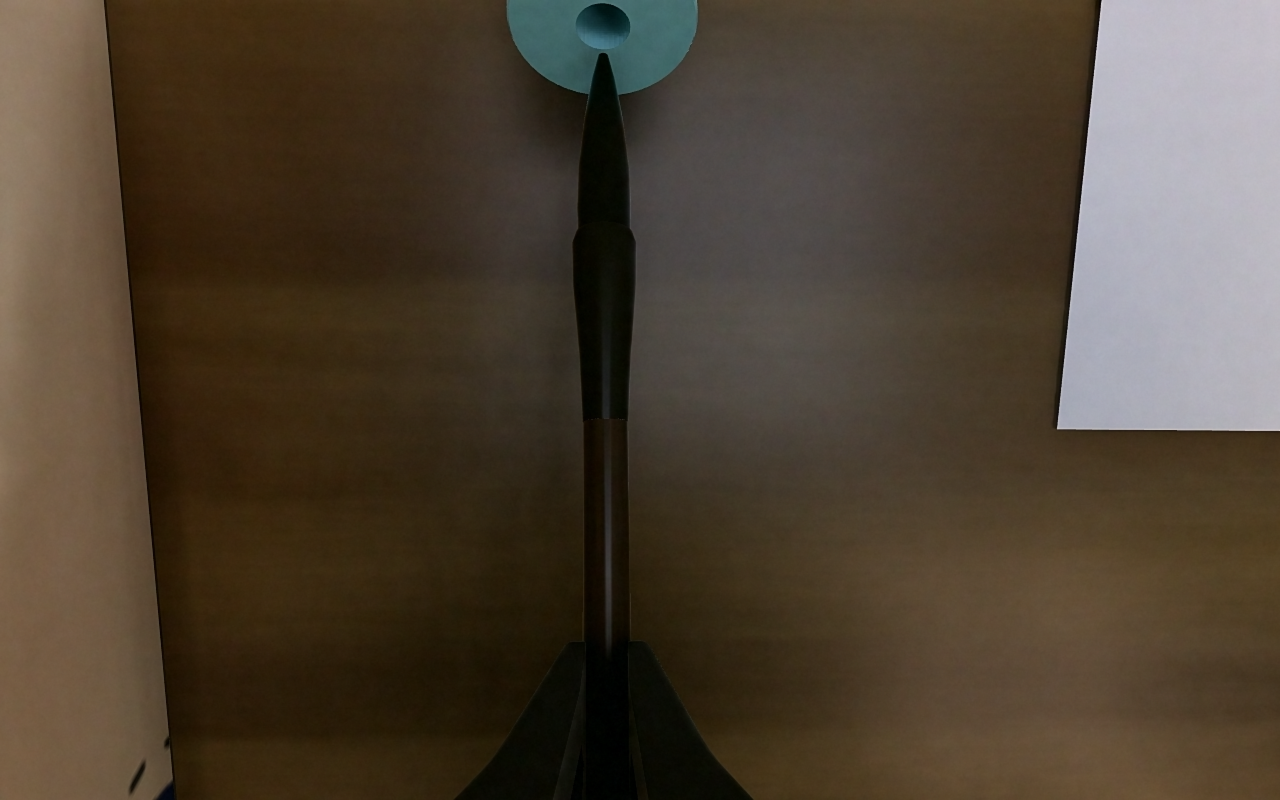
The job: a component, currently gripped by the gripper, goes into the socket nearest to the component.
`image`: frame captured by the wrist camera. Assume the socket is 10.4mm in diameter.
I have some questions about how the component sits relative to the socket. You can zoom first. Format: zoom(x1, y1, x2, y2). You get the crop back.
zoom(460, 0, 720, 260)
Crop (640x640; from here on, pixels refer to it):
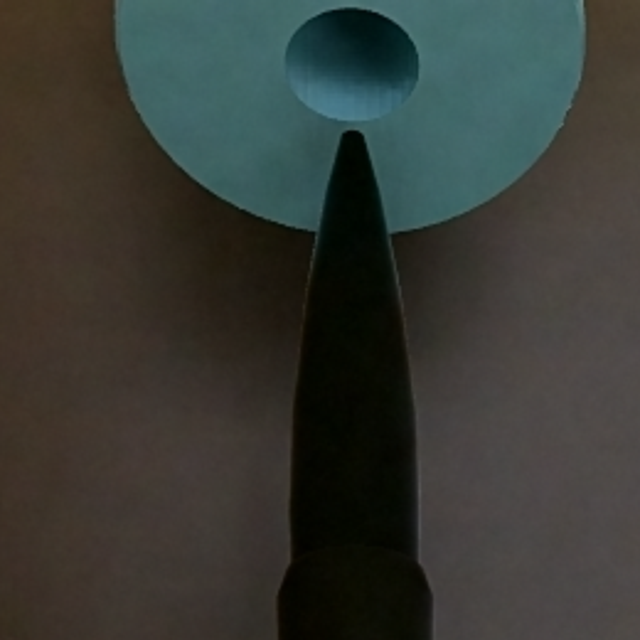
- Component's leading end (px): (352, 132)
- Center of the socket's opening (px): (352, 67)
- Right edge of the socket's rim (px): (419, 68)
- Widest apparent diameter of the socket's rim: 135 px
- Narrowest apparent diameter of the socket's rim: 112 px
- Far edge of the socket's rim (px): (352, 121)
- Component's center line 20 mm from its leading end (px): (353, 360)
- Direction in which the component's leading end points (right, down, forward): [-0.02, -0.98, 0.19]
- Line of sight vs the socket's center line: 44°
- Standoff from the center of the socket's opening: 2 mm
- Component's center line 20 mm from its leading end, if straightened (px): (354, 345)
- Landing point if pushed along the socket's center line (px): (352, 113)

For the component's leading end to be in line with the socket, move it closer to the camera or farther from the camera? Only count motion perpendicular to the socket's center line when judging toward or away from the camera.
Closer

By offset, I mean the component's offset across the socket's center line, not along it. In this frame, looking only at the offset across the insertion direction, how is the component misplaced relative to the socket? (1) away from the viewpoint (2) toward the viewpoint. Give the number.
1

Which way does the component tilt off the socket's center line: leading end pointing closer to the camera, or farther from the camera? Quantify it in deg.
5° closer
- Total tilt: 5°
